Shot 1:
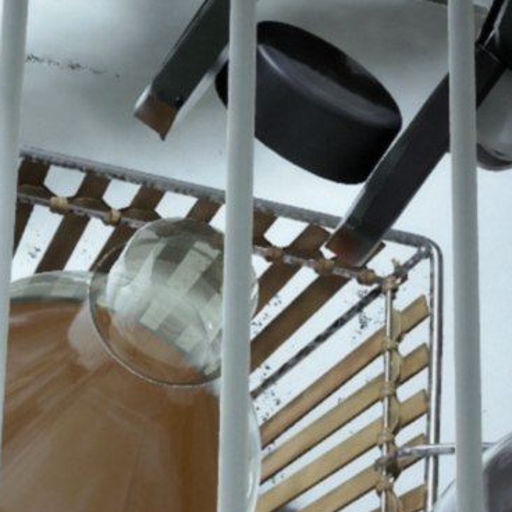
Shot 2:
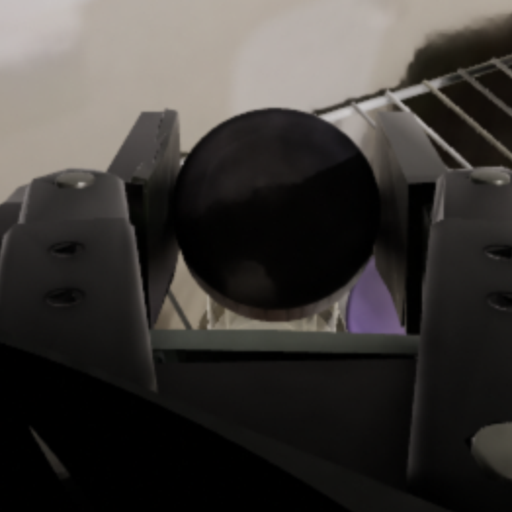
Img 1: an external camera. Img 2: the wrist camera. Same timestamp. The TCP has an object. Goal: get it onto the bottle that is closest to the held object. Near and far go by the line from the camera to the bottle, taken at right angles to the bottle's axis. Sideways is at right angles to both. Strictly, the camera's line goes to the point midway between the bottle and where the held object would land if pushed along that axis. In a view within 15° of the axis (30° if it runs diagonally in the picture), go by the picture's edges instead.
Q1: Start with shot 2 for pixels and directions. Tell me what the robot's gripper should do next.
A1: Tilt the object's tail end 31.5° farther from the camera, pivoting on its bottom. Move the object 13.3 mm farther from the camera. Then slide it straight on.
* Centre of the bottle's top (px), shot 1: (192, 275)
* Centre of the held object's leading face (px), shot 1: (291, 128)
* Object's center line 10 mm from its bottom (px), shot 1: (324, 80)
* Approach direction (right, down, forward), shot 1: [-0.29, 0.49, 0.82]
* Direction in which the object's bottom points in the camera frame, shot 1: [-0.51, 0.76, 0.40]
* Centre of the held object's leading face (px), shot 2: (275, 223)
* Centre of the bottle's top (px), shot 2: (272, 292)
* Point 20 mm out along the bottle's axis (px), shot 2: (274, 214)
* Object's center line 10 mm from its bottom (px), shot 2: (275, 205)
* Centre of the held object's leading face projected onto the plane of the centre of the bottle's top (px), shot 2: (272, 350)
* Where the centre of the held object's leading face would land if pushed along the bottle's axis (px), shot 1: (228, 224)

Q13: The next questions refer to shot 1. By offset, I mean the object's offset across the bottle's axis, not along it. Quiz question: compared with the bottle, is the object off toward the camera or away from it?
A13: Away from it

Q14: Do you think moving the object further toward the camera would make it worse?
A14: No
